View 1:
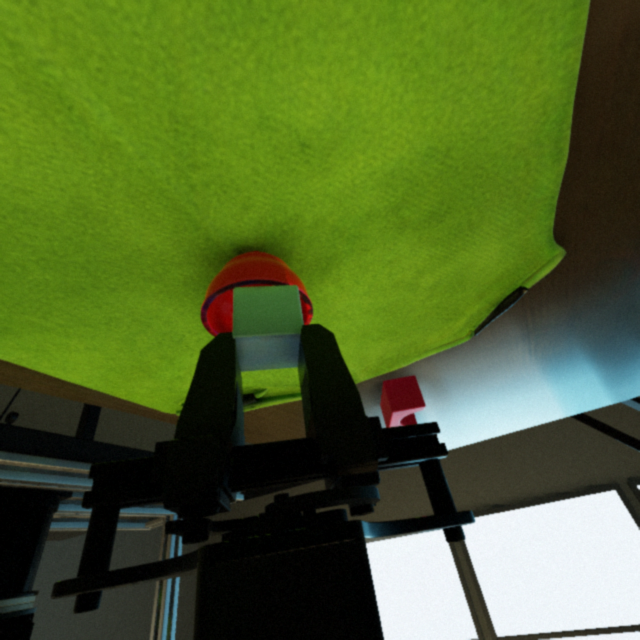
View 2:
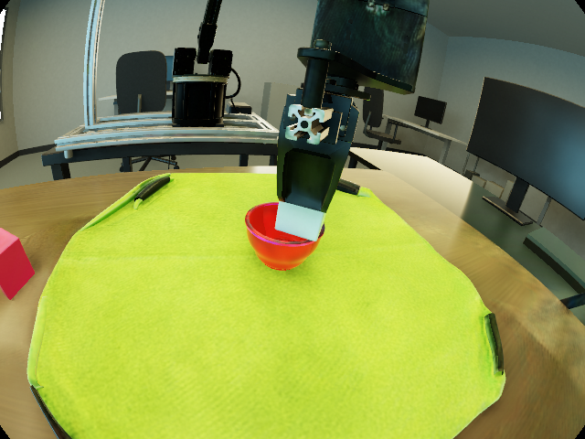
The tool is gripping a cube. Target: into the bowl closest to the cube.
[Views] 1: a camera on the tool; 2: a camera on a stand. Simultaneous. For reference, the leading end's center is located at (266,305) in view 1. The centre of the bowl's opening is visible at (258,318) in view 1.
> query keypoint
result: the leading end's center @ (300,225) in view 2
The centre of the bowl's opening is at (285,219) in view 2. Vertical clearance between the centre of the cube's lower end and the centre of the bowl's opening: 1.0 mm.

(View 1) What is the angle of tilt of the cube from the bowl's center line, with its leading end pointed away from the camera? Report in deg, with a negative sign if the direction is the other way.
1.5
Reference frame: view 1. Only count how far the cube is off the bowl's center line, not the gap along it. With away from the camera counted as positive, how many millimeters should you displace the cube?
10 mm
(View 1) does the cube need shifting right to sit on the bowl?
no
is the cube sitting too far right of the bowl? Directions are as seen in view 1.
yes
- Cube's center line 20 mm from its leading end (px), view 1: (269,346)
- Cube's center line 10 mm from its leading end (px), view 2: (304,210)
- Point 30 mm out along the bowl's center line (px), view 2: (292,171)
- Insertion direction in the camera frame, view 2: [-0.14, 0.86, 0.49]
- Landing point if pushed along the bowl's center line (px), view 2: (300,227)
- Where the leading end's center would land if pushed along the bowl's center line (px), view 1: (266,303)
